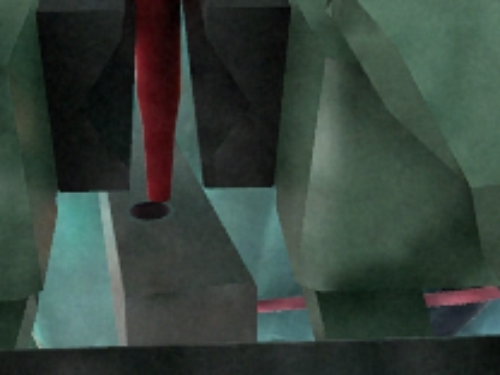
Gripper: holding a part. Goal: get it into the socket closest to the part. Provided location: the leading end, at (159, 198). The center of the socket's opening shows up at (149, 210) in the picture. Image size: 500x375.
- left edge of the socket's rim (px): (129, 211)
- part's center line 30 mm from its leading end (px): (158, 19)
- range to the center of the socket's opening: 10.9 cm
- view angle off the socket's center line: 64 degrees
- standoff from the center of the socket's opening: 4.7 mm
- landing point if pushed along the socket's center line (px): (160, 224)
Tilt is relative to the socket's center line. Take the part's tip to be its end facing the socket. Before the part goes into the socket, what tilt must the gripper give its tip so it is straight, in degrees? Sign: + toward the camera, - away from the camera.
-7°
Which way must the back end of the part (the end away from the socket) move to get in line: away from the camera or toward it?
Toward it
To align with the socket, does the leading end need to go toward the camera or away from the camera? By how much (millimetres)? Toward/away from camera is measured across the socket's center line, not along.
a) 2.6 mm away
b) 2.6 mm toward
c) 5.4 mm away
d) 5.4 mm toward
c
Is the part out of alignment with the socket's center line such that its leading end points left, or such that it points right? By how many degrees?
left, 2 degrees
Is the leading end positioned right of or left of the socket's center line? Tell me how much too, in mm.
right, 1.7 mm
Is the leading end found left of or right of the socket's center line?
right
